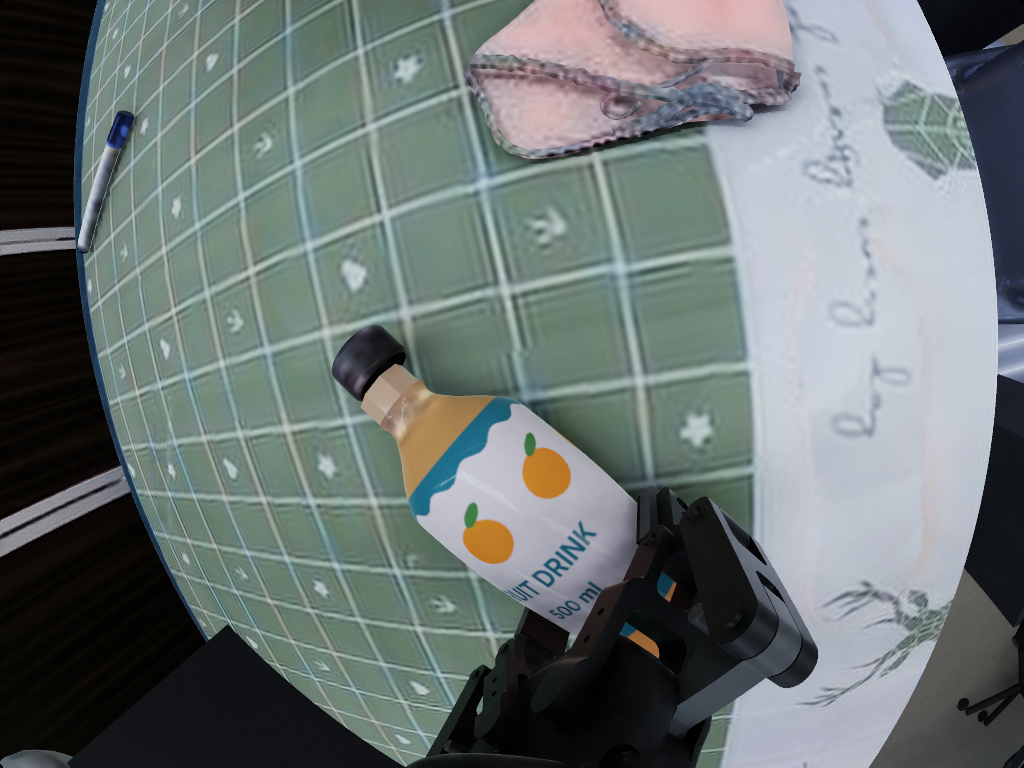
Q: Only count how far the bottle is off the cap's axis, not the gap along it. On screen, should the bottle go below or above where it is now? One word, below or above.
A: above
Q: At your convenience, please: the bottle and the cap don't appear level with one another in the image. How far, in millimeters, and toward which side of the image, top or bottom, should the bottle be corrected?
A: Toward the top, 3.7 mm
